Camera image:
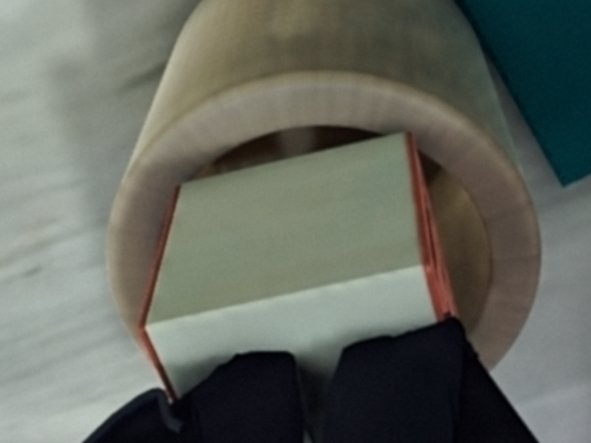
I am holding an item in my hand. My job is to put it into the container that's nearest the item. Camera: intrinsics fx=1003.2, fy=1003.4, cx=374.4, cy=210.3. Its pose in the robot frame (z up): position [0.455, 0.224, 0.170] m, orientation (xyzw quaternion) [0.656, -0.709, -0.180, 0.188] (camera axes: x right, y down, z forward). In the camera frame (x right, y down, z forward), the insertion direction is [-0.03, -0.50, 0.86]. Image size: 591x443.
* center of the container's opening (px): (325, 277)
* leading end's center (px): (322, 250)
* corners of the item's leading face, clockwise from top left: (175, 183), (411, 128), (457, 312), (245, 357)
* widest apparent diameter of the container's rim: 332 px
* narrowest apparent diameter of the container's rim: 276 px
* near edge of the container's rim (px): (329, 126)
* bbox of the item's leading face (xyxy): [175, 128, 457, 357]
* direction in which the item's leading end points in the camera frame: [-0.03, -0.53, 0.85]
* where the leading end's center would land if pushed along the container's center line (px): (323, 246)
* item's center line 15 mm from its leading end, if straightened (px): (321, 319)
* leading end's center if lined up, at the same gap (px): (325, 281)
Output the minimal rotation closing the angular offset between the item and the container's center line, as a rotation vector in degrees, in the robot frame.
[0, 2, 0]
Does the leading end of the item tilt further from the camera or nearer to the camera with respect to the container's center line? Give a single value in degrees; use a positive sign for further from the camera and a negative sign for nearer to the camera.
-2
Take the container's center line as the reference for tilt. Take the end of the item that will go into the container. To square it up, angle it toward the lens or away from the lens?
Away from the lens
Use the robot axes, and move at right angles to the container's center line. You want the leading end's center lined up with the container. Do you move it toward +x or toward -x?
-x
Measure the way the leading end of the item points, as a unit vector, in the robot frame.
[0.03, 0.00, -1.00]
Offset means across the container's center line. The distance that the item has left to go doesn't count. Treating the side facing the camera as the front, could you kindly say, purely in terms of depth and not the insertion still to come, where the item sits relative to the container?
In front of it
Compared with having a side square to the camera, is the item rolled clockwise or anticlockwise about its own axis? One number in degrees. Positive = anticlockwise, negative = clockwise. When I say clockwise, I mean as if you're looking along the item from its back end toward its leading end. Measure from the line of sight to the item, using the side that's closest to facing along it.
16
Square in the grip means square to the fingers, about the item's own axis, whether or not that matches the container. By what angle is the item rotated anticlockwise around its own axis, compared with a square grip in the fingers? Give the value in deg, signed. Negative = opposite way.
8
